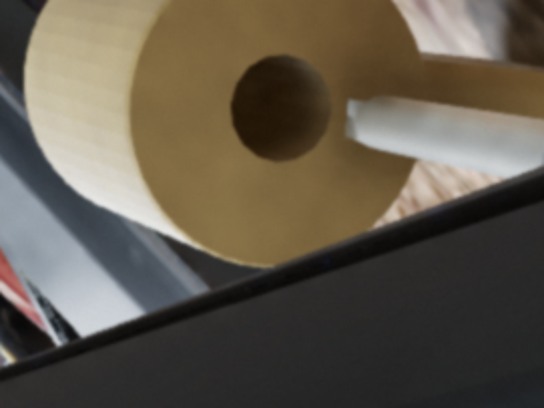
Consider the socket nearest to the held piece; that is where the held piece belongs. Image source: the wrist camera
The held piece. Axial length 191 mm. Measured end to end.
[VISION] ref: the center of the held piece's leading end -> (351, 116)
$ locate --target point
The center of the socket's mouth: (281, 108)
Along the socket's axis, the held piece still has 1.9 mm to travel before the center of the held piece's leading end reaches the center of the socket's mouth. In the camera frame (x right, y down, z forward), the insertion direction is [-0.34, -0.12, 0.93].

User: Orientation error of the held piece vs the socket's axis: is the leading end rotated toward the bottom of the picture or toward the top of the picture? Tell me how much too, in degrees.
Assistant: 1° down

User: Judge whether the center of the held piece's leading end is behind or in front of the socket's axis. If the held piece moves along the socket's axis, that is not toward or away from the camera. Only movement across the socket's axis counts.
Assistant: behind

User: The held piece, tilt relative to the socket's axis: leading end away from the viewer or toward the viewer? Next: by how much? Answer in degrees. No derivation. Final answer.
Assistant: 6° away
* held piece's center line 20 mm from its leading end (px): (415, 128)
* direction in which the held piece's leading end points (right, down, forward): [-0.24, -0.08, 0.97]
